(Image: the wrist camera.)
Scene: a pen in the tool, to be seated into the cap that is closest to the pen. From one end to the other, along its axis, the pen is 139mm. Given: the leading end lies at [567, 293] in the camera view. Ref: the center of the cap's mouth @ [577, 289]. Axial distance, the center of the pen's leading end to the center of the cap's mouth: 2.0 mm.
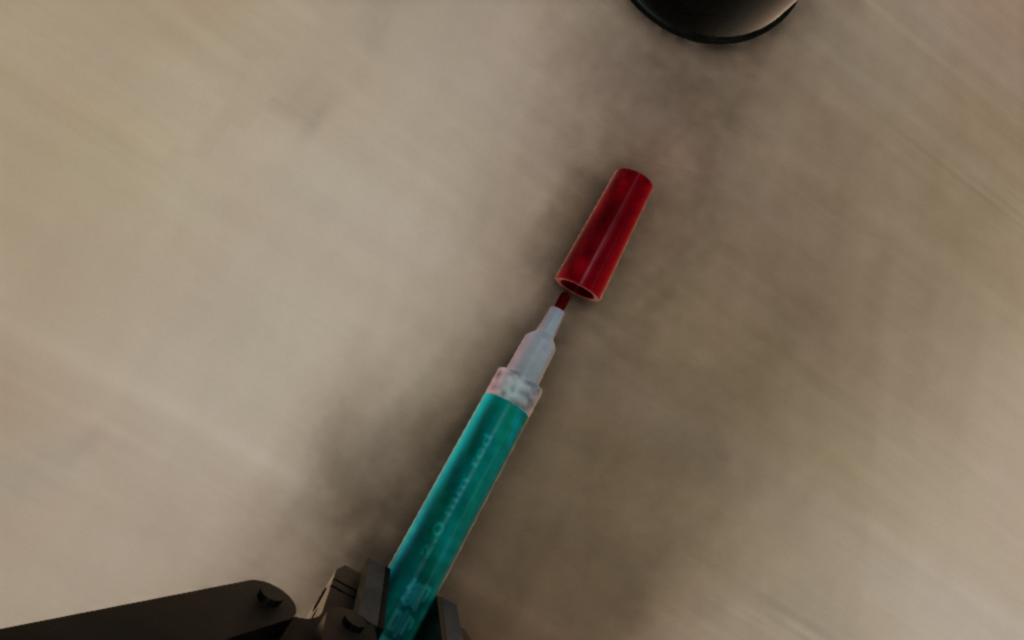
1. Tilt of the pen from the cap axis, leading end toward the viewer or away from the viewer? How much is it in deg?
Away, 12°

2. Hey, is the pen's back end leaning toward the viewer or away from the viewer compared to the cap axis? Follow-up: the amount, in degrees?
Toward, 12°

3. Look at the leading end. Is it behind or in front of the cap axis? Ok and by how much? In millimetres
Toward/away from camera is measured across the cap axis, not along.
Behind, 4 mm

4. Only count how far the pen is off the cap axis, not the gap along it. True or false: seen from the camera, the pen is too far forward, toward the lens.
False

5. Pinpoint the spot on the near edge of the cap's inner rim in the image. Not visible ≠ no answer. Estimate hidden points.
[579, 285]

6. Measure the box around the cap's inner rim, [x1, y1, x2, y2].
[560, 280, 593, 298]

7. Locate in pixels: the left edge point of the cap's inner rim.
[560, 280]

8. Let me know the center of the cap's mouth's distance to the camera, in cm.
19.9 cm

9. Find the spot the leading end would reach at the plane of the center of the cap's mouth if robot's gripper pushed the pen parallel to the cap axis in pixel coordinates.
[569, 288]
